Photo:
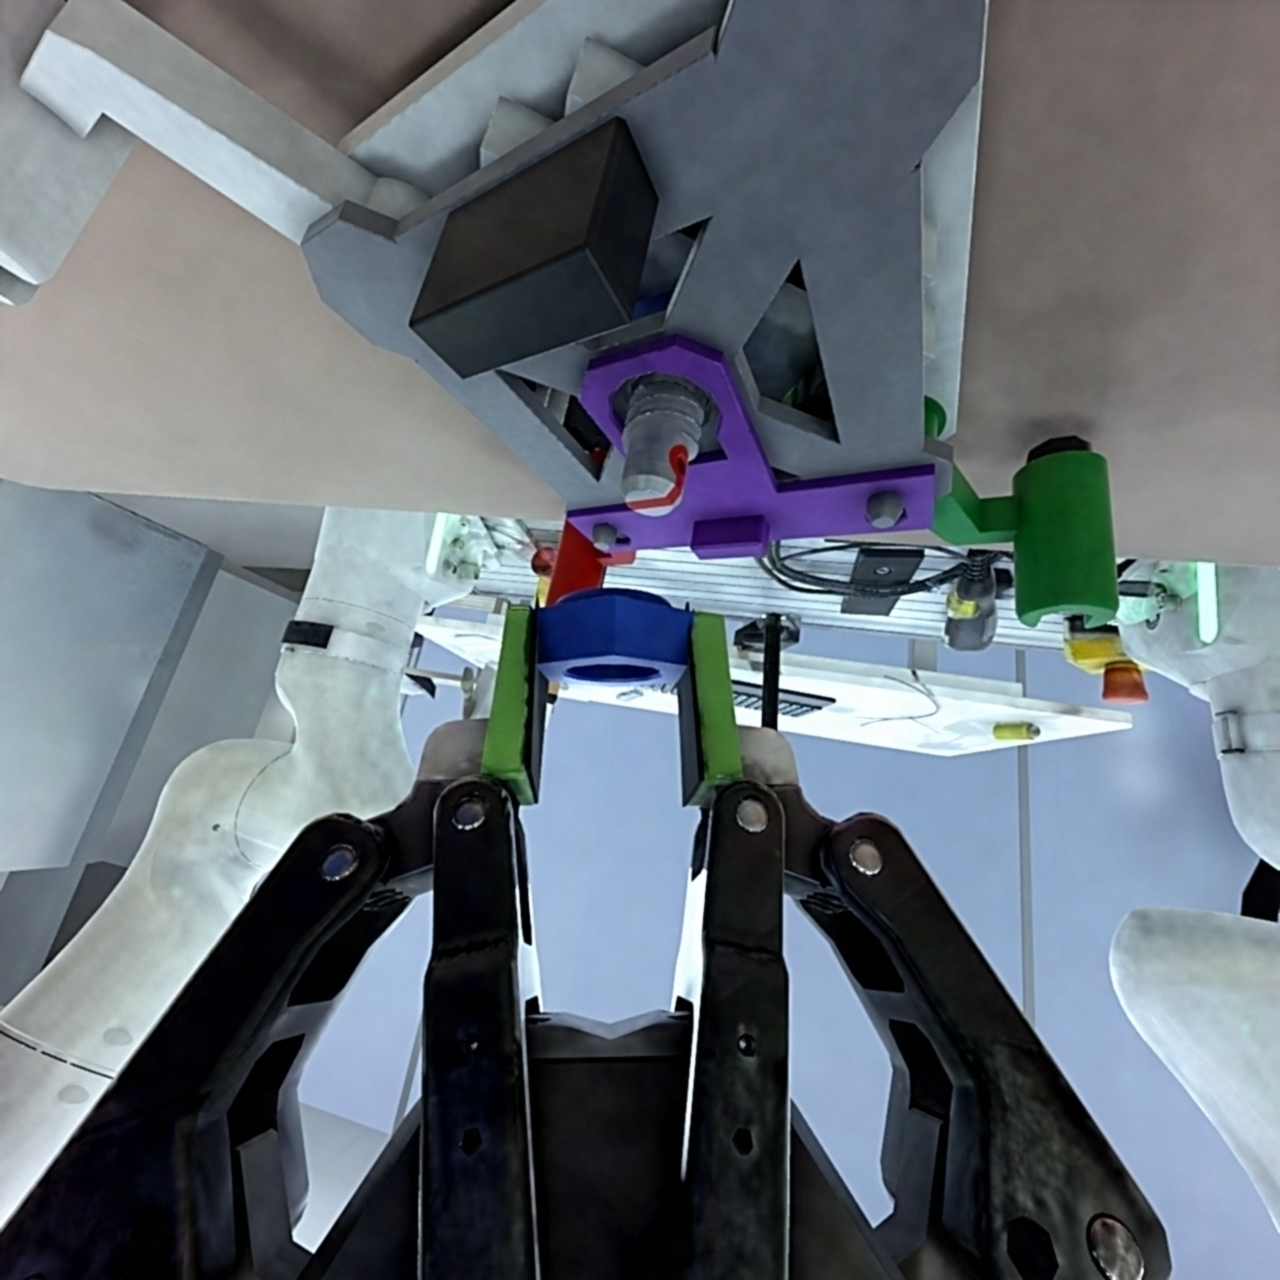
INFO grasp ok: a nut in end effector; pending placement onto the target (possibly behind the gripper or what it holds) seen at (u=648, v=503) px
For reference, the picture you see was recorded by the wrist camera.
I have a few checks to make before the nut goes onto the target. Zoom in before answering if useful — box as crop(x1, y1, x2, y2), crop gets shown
crop(480, 370, 810, 700)
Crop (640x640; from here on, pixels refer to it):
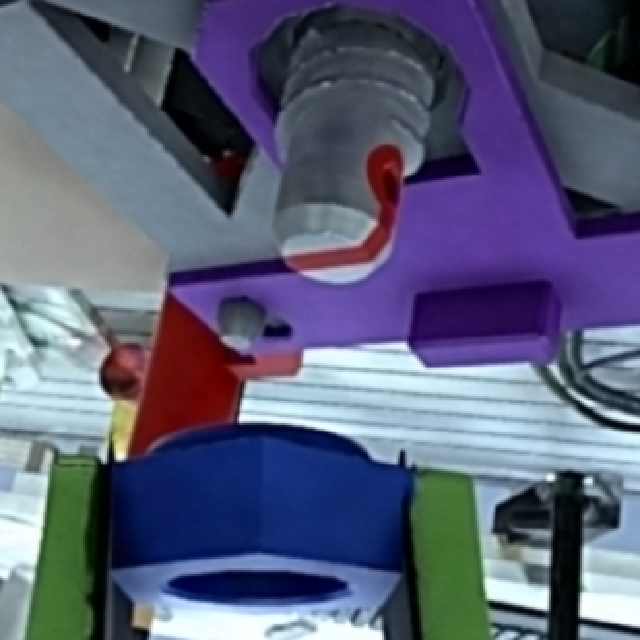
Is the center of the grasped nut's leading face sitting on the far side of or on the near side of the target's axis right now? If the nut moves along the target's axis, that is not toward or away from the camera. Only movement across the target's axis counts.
Near side
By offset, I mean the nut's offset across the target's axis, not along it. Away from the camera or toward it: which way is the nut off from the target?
toward
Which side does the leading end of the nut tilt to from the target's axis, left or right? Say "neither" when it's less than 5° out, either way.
Left
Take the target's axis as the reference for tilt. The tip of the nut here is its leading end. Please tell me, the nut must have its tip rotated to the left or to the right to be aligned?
To the right.
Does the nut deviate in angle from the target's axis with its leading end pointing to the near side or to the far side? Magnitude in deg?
0°
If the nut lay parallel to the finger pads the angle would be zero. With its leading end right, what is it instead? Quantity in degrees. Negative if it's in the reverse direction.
0
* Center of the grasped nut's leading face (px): (259, 458)
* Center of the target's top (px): (327, 259)
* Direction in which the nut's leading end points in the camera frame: [0.00, -0.97, 0.25]
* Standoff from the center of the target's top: 29.5 mm
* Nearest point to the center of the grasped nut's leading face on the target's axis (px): (286, 471)
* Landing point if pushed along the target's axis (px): (302, 242)
